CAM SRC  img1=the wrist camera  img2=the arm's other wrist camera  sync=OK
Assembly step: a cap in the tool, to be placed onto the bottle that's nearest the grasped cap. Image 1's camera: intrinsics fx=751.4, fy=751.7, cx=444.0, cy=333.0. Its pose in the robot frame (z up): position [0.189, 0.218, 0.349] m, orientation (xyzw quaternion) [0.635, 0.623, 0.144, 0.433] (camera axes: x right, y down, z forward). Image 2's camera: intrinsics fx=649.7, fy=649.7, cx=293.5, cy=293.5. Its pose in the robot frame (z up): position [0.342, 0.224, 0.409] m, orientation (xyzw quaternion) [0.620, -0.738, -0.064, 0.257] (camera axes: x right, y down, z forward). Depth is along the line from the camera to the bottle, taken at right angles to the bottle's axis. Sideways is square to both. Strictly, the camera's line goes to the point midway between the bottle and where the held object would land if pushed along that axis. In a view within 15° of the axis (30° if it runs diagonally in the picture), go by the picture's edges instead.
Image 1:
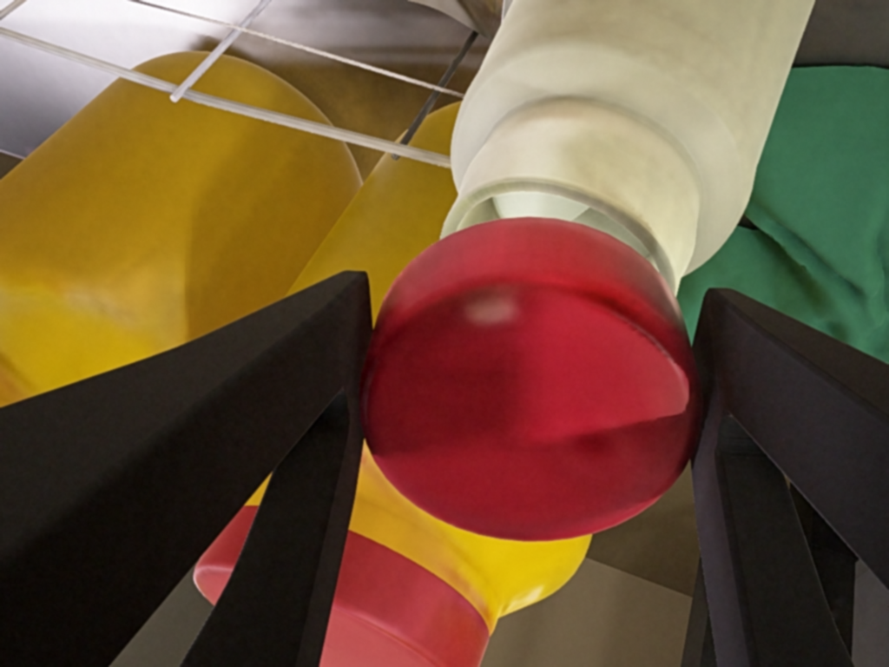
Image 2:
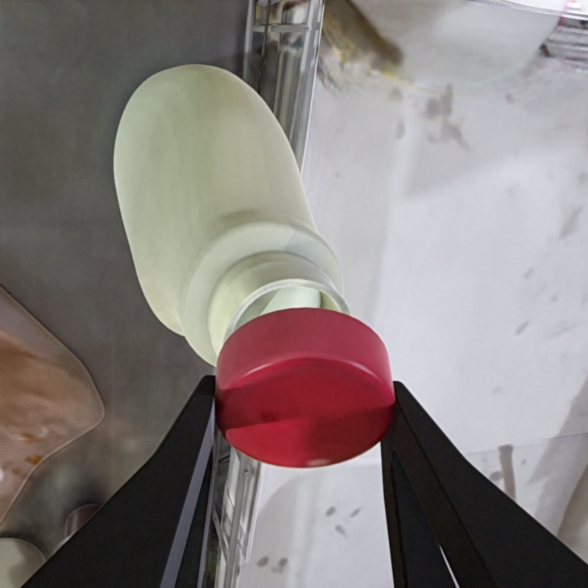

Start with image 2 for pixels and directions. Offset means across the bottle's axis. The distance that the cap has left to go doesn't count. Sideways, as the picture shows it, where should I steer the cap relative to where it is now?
Further right
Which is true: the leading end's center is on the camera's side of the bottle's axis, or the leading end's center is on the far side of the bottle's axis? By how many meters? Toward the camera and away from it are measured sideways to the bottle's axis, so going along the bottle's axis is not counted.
0.001 m to the camera's side
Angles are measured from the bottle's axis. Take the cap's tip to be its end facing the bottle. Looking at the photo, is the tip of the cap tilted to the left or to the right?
To the right.
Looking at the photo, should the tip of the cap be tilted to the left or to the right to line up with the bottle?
To the left.
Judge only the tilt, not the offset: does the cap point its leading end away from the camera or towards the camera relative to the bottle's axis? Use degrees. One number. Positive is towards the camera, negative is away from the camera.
7
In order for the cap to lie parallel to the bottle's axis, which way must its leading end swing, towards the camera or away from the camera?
Away
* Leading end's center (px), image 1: (526,357)
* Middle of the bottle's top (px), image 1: (550,279)
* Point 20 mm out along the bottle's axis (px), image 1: (503,395)
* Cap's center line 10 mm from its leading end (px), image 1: (526,408)
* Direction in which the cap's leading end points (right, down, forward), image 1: [0.10, -0.55, 0.83]
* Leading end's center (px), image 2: (303,369)
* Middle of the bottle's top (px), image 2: (289,341)
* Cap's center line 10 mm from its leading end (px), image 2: (304,405)
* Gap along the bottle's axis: 0.014 m
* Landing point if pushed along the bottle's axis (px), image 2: (285,341)
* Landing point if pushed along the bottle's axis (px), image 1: (556,282)
